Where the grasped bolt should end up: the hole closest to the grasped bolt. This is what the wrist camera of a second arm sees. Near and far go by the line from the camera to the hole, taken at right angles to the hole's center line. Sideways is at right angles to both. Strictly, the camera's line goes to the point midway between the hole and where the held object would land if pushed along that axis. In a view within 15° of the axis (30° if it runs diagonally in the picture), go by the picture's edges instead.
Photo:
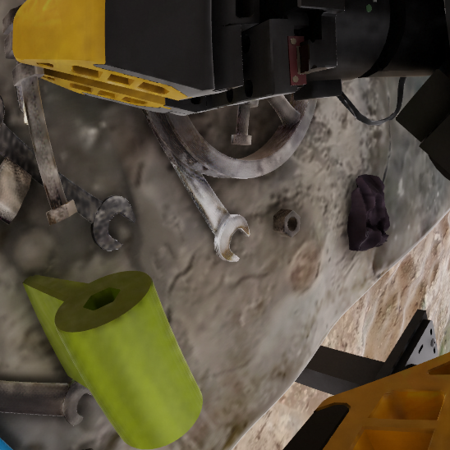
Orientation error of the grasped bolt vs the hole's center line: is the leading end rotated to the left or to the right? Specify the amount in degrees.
Right, 4°
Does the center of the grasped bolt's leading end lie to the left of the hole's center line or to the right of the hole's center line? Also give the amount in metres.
Left, 0.0035 m
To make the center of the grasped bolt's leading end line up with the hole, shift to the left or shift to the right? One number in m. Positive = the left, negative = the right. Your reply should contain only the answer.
-0.0035
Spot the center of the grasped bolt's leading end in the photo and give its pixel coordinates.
(63, 218)
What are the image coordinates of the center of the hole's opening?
(101, 298)
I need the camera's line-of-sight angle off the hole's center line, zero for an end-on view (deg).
69°
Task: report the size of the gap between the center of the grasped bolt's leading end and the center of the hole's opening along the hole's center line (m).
0.0291 m
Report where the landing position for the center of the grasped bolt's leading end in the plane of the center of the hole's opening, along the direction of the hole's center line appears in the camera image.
(92, 301)
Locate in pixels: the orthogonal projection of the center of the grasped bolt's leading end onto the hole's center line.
(72, 215)
